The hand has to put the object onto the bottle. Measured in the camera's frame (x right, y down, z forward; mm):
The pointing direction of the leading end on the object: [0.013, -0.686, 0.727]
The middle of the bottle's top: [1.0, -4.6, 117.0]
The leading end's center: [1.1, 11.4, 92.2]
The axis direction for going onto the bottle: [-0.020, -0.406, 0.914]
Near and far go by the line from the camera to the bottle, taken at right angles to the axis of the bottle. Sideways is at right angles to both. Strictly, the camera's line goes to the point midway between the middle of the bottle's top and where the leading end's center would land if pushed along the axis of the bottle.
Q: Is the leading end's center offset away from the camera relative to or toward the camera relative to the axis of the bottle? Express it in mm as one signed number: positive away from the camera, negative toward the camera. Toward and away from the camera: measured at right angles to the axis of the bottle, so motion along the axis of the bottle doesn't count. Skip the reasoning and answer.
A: 4.6

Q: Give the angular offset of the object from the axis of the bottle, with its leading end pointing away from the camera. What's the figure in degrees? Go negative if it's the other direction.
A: -19

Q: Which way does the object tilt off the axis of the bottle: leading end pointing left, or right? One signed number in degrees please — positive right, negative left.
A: 3

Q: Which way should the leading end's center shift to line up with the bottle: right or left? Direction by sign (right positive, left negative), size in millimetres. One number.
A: 0.8
